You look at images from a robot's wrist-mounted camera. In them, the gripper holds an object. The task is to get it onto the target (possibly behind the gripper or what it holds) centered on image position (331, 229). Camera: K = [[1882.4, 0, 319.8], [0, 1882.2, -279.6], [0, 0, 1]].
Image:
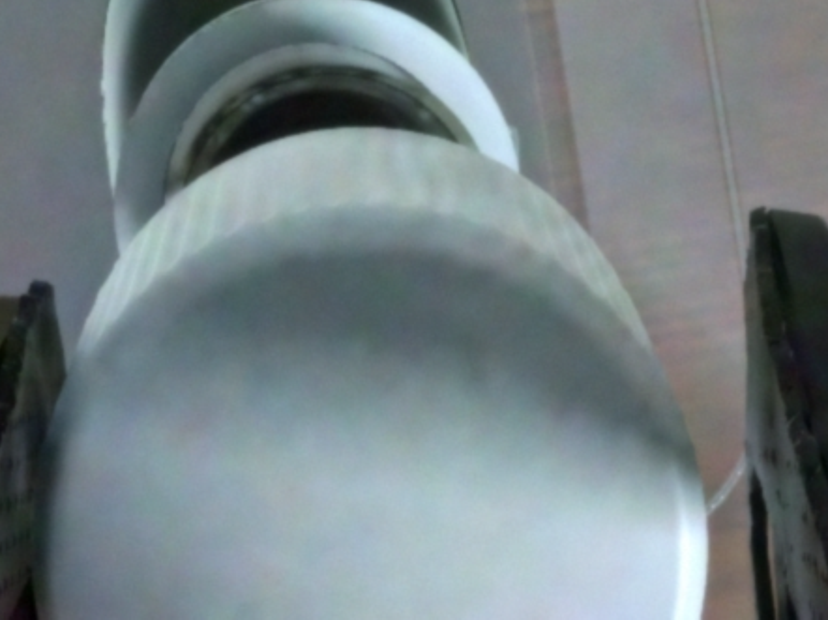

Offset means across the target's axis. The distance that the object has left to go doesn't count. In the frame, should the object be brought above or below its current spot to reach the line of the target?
Above
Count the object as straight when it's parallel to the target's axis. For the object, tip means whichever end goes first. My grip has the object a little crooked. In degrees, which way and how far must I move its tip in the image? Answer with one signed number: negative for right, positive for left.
4°
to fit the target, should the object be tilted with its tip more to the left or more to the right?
left
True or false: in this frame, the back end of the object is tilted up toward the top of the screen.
False
